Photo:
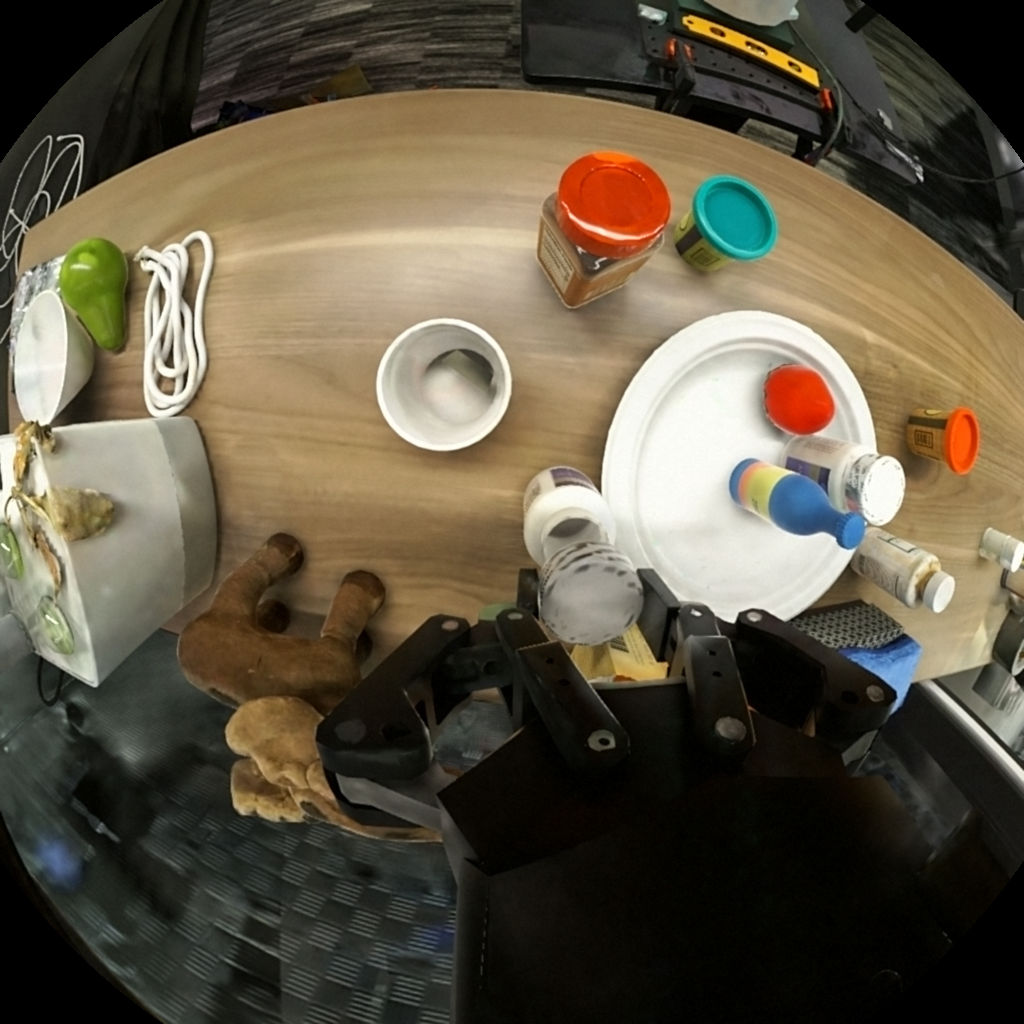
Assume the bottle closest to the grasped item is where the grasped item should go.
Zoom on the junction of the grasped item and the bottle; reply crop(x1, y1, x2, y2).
crop(490, 470, 700, 680)
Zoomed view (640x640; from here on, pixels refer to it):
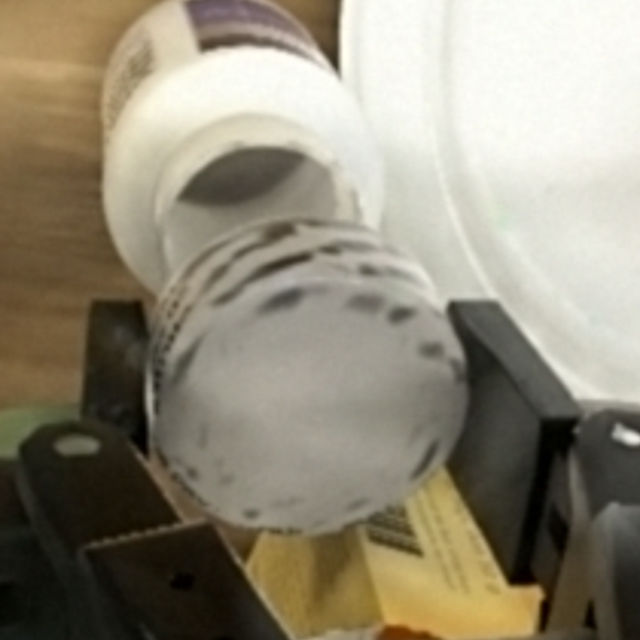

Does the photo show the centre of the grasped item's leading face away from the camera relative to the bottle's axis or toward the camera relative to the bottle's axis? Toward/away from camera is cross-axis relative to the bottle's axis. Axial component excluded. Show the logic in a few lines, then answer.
Leading end at (294, 341), bottle at (261, 238)
Gap along the axis ≈ 24.1 mm
Pushed straight on, it lands at (272, 271)
Its miss has a component of 34.3 px away from the camera
Scale that way ≈ 6.29 px/mm
Offset = 34.3 / 6.29 = 5.5 mm
Answer: away

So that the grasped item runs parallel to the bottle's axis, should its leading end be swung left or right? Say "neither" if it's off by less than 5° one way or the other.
neither

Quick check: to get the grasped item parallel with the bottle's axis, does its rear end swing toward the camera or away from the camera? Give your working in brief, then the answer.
If it were straight, the grasped item would be seen about 27° from end-on
It's seen about 32° from end-on
Its rear end leans 32 - 27 = 5° away from the camera, so its leading end points toward the camera
Answer: toward

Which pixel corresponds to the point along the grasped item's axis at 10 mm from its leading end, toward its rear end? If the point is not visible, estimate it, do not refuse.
(304, 383)

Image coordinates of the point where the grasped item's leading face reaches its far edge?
(330, 452)

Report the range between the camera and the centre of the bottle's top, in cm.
19.0 cm
